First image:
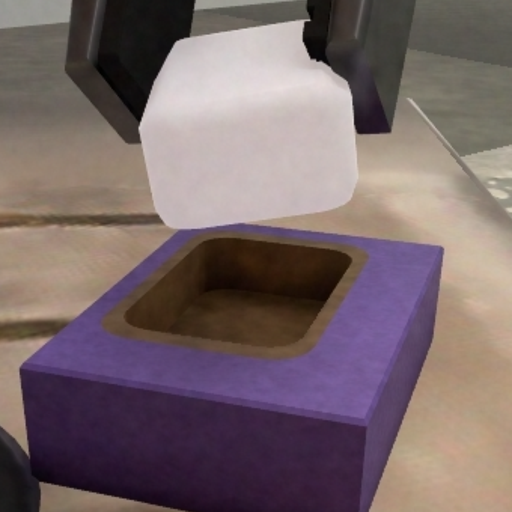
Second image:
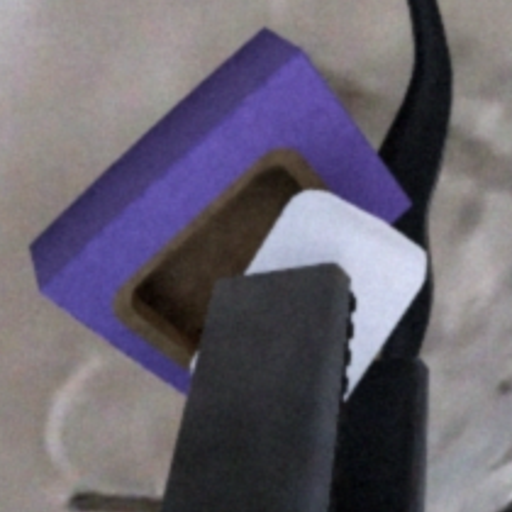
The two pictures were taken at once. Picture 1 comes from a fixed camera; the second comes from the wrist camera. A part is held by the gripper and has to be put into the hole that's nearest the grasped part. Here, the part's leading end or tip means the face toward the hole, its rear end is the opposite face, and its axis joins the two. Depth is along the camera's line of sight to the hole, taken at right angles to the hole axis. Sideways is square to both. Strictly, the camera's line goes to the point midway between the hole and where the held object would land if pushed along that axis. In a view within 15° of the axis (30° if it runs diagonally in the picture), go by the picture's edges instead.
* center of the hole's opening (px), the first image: [245, 285]
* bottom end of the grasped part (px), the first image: [258, 174]
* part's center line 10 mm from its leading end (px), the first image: [248, 102]
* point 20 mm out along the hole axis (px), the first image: [247, 155]
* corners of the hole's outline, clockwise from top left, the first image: [111, 324], [208, 234], [358, 252], [293, 351]
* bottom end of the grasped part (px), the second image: [285, 296]
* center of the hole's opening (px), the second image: [238, 267]
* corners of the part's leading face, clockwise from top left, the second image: [297, 178], [383, 223], [275, 391], [178, 373]
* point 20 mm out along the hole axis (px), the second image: [279, 325]
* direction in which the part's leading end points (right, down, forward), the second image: [-0.58, -0.45, 0.68]
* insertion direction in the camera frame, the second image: [-0.44, -0.46, 0.77]
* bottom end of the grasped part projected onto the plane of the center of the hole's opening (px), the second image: [246, 244]
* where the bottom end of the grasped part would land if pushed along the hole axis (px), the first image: [255, 298]
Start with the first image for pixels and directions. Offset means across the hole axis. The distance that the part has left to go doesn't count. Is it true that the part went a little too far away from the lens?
No
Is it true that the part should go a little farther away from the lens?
Yes
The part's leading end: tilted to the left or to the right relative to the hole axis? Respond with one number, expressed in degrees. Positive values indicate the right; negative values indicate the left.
9
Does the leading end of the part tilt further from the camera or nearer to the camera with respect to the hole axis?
further
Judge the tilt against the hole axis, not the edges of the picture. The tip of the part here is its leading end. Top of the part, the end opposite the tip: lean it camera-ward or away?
Away
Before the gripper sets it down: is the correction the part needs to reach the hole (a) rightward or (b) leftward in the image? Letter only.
b
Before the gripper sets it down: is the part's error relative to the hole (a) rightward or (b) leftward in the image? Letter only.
a
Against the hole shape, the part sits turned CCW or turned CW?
CCW
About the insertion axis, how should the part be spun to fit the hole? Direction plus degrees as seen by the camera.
CW 17°
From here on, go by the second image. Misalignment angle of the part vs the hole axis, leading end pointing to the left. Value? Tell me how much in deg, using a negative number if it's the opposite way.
7
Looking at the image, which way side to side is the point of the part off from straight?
Left
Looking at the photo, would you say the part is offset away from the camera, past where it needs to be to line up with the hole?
No
